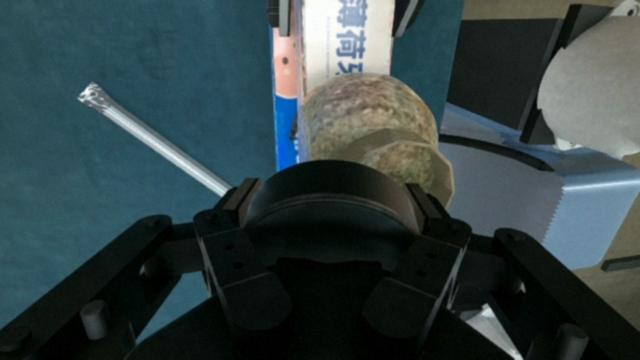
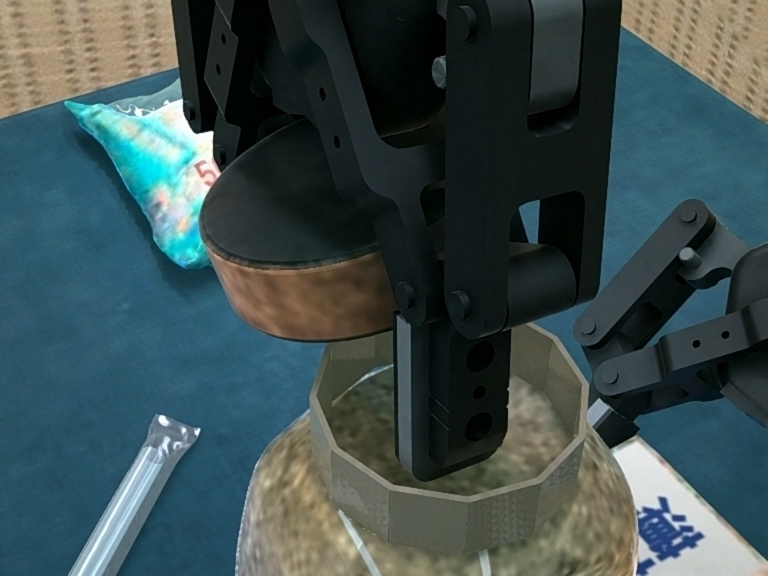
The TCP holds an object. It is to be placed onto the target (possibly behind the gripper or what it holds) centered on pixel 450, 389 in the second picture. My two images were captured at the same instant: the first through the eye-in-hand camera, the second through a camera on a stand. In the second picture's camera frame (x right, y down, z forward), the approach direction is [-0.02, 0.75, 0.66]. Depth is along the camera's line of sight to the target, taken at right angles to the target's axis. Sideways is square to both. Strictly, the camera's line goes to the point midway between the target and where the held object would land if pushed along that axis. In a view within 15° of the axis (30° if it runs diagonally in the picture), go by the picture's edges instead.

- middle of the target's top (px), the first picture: (396, 200)
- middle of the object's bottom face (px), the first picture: (330, 224)
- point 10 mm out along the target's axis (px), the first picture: (405, 211)
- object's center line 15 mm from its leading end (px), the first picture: (329, 254)
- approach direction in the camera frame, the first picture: [-0.19, -0.45, 0.87]
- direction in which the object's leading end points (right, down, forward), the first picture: [0.05, -0.63, 0.78]
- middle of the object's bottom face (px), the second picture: (369, 248)
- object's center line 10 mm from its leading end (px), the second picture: (356, 211)
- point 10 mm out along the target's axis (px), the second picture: (453, 356)
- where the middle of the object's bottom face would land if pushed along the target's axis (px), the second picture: (368, 295)
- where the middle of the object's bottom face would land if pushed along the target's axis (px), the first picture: (323, 206)

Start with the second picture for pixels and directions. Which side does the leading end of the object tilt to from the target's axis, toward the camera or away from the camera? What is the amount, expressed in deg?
toward, 5°

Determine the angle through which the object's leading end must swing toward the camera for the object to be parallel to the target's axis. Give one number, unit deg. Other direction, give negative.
-5

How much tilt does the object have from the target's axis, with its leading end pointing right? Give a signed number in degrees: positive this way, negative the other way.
17

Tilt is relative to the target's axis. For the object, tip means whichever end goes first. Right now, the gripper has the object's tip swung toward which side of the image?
Right

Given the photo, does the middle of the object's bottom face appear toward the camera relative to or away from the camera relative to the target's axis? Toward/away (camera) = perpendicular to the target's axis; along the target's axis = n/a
away

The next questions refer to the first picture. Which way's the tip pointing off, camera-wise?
Toward the camera.

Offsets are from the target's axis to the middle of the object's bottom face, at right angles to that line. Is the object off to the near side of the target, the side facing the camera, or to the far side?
near

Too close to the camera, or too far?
Too close.
